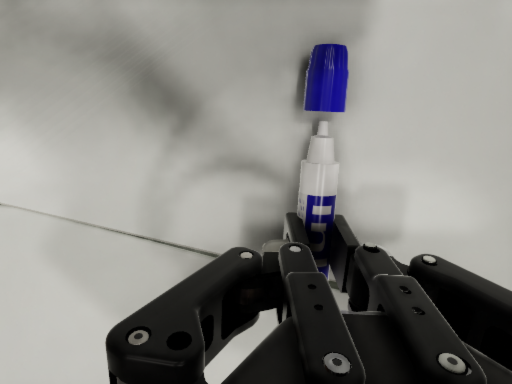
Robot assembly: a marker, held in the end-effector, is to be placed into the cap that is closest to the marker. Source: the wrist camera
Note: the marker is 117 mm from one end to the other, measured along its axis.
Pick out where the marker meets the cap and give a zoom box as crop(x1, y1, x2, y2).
crop(270, 90, 400, 220)
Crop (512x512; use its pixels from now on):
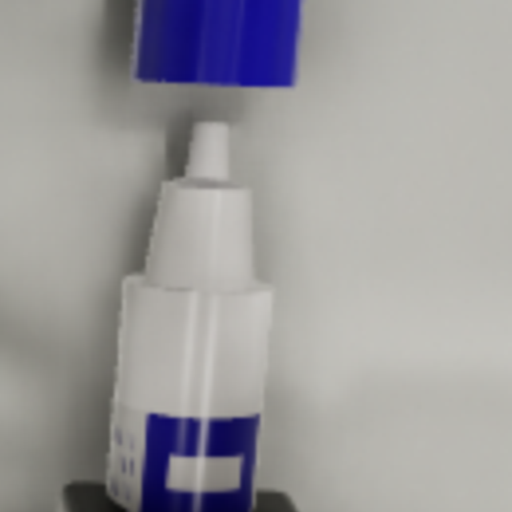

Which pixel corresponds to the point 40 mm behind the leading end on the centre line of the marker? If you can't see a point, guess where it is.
(182, 458)

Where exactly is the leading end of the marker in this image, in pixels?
(211, 123)

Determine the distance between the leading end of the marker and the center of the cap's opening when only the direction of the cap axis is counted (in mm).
4.4 mm

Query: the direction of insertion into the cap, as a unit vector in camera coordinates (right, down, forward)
[0.05, -0.97, -0.24]

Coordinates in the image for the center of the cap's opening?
(212, 84)

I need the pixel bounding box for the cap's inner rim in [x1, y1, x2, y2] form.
[145, 81, 280, 87]

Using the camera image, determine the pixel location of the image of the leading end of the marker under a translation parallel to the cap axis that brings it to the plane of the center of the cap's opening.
(215, 84)

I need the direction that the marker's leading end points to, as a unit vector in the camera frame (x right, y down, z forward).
[0.04, -0.97, -0.22]
